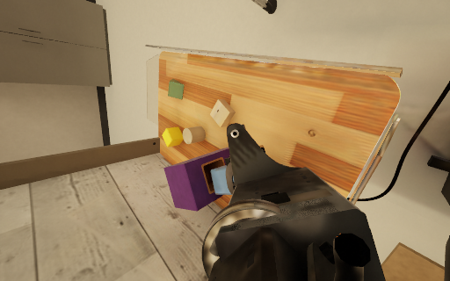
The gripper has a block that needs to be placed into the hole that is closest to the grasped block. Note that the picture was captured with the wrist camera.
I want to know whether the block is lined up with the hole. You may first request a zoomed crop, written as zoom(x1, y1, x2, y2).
zoom(170, 140, 270, 240)
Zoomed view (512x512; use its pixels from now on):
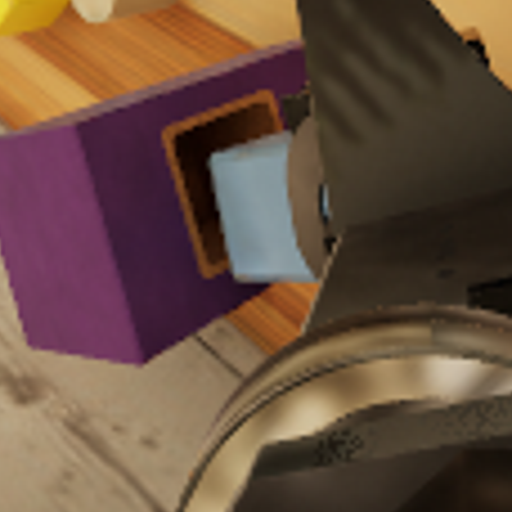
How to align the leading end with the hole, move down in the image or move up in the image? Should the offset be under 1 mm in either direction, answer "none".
up
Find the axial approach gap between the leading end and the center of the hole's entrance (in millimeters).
1.1
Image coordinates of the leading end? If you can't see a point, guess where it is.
(260, 202)
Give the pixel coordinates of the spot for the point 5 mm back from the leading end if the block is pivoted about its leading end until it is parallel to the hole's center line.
(274, 201)
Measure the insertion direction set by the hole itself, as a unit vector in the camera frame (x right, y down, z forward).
[-0.68, 0.20, 0.71]
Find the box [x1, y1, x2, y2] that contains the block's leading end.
[203, 129, 311, 283]
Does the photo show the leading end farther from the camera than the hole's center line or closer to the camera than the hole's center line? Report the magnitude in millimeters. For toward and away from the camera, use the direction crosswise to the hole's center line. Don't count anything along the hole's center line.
4.8 mm farther
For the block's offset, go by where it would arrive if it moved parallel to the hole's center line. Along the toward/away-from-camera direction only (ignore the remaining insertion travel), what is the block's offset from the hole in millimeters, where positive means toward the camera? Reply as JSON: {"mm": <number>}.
{"mm": -4.8}
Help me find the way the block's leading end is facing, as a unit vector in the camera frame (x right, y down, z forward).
[-0.72, 0.20, 0.66]
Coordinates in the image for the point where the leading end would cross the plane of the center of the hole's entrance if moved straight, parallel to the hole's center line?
(257, 202)
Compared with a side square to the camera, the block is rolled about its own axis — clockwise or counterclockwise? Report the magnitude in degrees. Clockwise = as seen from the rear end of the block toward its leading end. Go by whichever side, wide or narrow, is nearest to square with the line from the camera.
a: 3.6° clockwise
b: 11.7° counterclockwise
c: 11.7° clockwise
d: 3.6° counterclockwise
b
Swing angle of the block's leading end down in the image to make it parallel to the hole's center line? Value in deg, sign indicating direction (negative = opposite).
-0.4
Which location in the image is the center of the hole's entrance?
(239, 178)
